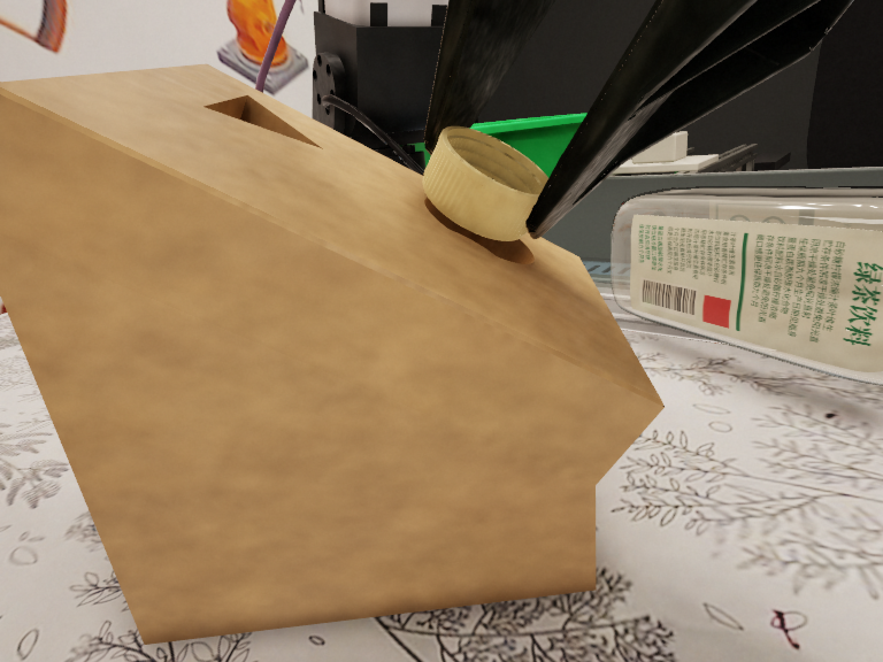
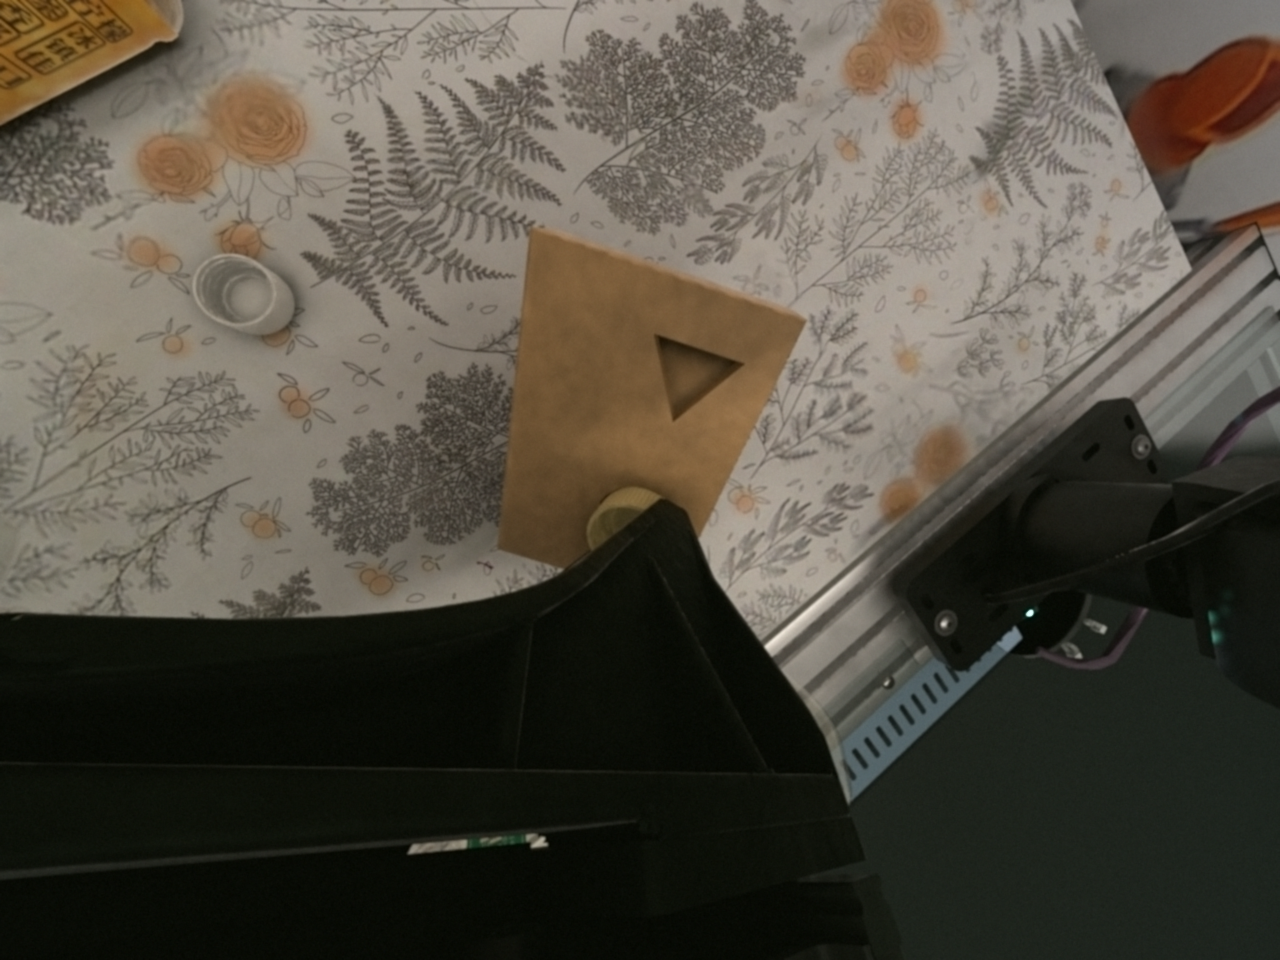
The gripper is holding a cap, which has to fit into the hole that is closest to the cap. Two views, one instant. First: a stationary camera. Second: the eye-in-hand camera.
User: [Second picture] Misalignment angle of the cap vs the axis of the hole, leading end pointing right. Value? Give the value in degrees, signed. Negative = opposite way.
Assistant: 10

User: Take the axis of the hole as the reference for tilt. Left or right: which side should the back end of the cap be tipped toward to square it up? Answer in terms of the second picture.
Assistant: Right

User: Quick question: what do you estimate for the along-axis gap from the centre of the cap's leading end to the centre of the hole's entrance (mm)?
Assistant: 4.0

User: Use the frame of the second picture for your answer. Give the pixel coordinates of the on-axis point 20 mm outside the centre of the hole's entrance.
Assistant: (628, 559)

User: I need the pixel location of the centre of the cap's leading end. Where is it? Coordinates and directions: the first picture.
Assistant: (473, 207)

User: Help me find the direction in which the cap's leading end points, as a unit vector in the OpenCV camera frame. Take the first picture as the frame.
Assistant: [-0.42, 0.70, 0.58]

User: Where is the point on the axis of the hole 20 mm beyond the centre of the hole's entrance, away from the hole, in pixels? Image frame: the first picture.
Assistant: (520, 157)

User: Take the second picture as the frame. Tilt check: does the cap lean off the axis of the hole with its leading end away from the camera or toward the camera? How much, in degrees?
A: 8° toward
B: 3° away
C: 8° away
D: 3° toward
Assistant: B

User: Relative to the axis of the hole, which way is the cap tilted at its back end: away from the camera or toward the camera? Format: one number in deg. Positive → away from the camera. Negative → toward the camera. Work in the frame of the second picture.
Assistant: -3

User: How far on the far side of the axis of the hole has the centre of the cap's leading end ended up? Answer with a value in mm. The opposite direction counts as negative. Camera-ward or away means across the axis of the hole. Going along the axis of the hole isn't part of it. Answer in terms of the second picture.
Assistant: -4.1

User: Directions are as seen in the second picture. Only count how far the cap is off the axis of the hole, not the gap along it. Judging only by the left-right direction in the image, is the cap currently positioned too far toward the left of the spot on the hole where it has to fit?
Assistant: No

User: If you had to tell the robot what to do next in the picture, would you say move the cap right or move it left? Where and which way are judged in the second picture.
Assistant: I'd say move it left.

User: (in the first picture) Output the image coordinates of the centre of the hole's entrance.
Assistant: (480, 229)

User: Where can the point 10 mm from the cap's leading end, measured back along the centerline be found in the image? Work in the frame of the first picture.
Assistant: (492, 173)

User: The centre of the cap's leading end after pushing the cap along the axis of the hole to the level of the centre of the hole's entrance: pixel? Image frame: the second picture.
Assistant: (641, 514)

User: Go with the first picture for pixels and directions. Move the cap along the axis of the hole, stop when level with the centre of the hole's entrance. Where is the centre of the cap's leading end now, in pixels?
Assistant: (466, 221)

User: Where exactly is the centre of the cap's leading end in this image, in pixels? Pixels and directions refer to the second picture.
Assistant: (639, 521)

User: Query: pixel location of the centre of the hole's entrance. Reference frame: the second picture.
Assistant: (636, 522)

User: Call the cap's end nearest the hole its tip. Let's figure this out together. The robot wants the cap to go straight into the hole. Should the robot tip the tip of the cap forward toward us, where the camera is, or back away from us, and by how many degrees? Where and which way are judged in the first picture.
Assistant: Forward toward us, 10 degrees.
